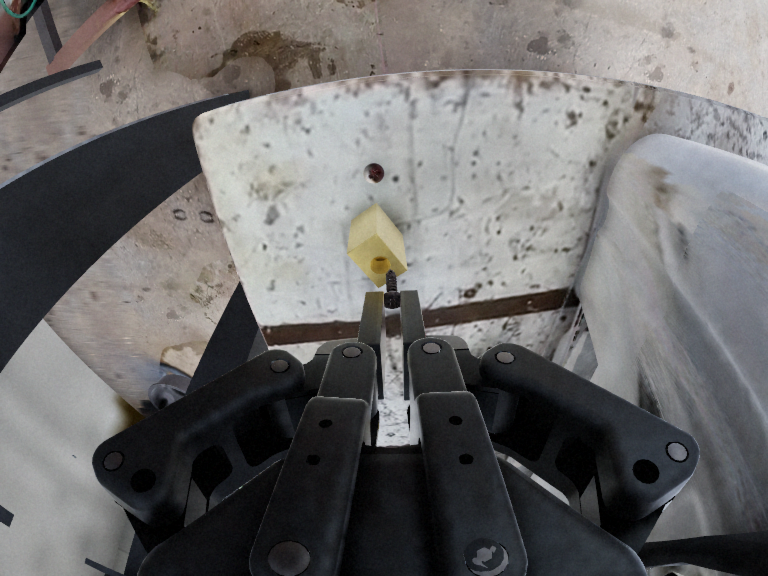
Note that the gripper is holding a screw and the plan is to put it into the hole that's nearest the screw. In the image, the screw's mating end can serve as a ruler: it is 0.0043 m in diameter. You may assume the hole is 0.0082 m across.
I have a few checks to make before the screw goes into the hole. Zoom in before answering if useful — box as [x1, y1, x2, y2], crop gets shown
[330, 210, 430, 310]
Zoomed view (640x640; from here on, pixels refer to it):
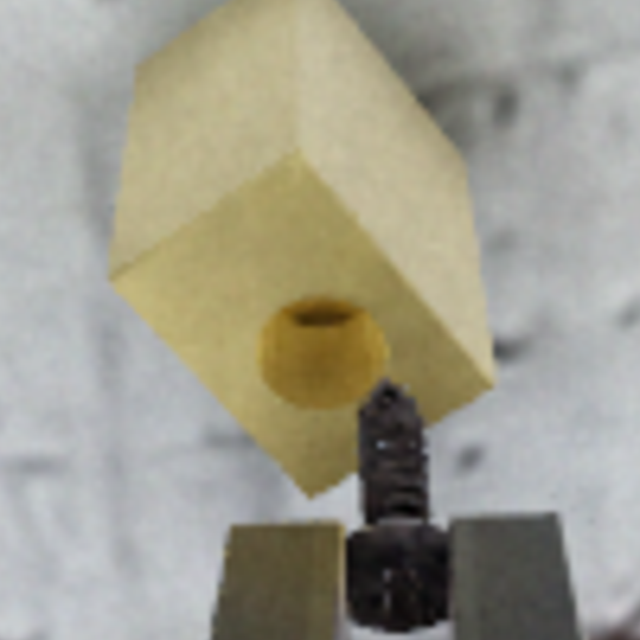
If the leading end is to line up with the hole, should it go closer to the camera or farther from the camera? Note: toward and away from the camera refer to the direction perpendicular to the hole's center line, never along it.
Closer
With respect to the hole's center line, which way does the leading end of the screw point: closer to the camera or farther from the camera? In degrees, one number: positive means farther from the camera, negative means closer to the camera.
-17.5
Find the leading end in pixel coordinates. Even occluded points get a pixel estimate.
(386, 383)
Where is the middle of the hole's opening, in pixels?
(321, 354)
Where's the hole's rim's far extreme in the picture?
(324, 410)
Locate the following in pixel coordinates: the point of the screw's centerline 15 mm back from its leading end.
(397, 579)
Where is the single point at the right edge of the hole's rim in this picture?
(388, 351)
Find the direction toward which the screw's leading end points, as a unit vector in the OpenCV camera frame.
[-0.03, -0.80, 0.60]
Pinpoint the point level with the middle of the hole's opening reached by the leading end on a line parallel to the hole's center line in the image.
(385, 371)
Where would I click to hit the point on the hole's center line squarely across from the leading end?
(321, 366)
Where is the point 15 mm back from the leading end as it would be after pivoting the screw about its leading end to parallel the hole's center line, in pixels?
(395, 524)
